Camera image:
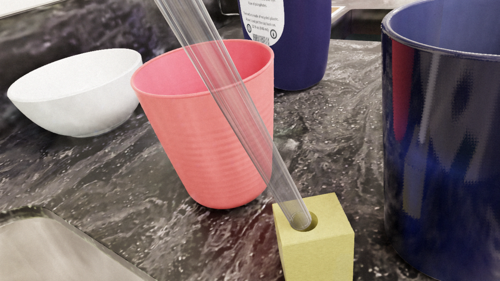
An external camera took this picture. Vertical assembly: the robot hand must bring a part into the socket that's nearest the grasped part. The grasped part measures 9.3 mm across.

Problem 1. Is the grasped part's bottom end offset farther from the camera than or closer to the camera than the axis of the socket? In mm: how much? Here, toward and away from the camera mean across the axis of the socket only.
closer, 1.0 mm
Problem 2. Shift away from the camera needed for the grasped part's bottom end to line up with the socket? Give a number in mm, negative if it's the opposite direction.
+1.0
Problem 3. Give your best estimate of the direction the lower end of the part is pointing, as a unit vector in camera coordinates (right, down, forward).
[0.37, 0.65, 0.66]
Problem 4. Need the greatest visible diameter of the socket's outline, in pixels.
29 px
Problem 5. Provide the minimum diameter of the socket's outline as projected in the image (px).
22 px
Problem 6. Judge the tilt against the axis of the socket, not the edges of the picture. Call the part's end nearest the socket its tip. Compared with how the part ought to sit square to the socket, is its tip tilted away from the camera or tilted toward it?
Away from the camera
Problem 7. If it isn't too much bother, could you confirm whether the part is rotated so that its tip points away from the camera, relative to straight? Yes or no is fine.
Yes
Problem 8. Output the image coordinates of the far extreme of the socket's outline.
(302, 210)
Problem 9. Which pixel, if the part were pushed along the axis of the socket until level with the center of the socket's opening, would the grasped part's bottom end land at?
(300, 222)
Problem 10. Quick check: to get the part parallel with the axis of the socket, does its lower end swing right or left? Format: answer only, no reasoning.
left
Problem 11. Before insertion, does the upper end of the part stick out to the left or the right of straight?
left
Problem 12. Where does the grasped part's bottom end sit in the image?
(300, 220)
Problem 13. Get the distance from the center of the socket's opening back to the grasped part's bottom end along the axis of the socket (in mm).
1.5 mm
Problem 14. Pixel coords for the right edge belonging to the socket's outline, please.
(317, 219)
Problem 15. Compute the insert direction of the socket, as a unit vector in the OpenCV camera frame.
[0.15, 0.82, 0.55]
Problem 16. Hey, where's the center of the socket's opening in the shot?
(303, 220)
